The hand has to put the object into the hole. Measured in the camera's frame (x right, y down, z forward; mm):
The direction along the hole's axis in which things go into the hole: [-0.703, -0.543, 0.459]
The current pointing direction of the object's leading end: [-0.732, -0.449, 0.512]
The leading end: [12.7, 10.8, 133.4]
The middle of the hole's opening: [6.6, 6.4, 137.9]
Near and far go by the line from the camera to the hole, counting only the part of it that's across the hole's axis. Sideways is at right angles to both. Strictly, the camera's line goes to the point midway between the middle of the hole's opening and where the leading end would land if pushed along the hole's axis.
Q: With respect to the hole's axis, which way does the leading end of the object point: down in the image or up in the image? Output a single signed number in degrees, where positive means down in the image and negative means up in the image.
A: 5
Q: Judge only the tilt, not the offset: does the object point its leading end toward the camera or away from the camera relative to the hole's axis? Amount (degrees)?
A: Away, 4°
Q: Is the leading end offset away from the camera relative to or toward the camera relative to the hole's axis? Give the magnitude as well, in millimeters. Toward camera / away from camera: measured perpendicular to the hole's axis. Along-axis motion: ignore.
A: Toward, 0.5 mm
